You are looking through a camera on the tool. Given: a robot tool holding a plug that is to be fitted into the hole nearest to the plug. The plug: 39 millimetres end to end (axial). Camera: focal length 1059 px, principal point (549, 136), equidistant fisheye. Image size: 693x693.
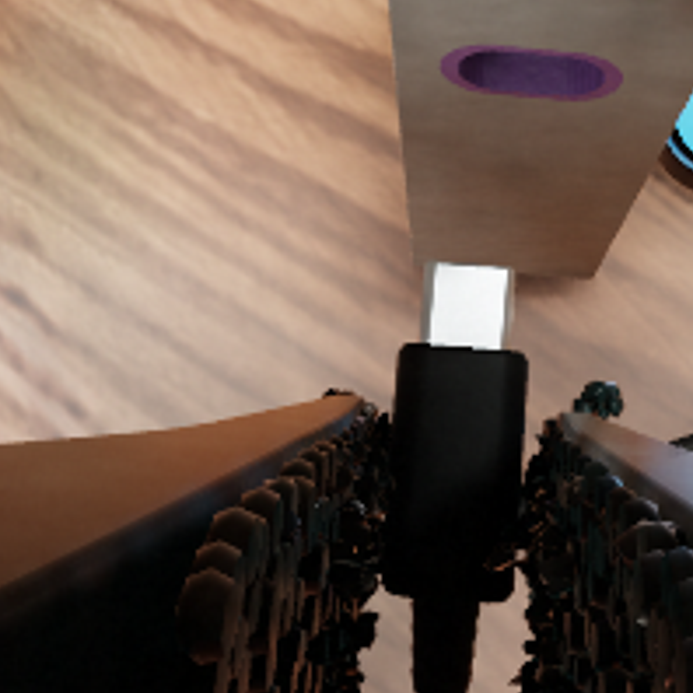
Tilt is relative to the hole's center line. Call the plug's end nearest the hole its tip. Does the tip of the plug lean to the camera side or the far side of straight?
It leans to the camera side, by 6°.

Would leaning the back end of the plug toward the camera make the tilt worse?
No

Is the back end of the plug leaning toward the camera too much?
No

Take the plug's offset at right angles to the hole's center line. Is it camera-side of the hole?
No.

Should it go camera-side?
Yes.

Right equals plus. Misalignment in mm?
-4.1 mm

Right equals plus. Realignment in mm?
4.1 mm
